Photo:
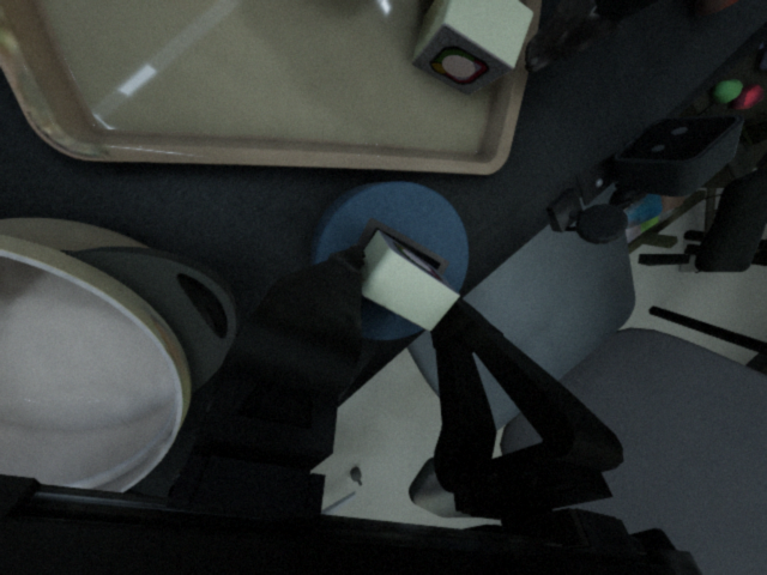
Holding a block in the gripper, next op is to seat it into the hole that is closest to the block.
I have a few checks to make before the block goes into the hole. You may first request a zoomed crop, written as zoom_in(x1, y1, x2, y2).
zoom_in(280, 130, 470, 320)
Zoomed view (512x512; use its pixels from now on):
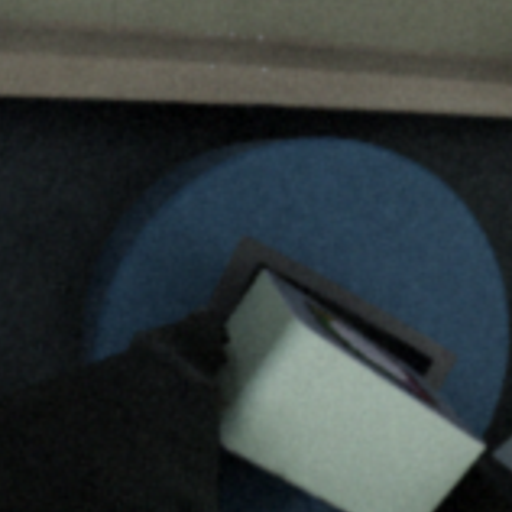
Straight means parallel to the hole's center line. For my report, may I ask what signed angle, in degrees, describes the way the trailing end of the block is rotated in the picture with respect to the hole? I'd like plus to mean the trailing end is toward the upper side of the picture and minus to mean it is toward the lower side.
-3°
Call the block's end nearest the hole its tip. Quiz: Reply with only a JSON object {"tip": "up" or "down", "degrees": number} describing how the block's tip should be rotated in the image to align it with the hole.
{"tip": "down", "degrees": 3}
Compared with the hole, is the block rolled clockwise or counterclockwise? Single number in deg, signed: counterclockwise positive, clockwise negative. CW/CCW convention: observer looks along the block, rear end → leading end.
-5
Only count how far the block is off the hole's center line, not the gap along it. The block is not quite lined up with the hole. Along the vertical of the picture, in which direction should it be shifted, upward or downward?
Downward
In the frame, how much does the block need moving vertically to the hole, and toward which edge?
2.8 mm, toward the bottom edge
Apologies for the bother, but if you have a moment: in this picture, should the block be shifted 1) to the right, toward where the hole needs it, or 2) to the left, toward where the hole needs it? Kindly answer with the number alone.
1
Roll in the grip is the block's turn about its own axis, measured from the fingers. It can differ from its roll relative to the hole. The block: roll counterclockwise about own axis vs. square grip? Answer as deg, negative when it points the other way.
-7
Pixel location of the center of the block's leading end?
(310, 366)
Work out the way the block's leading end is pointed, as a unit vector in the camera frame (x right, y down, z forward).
[-0.15, -0.40, 0.90]
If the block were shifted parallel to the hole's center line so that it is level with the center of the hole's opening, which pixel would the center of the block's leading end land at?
(303, 361)
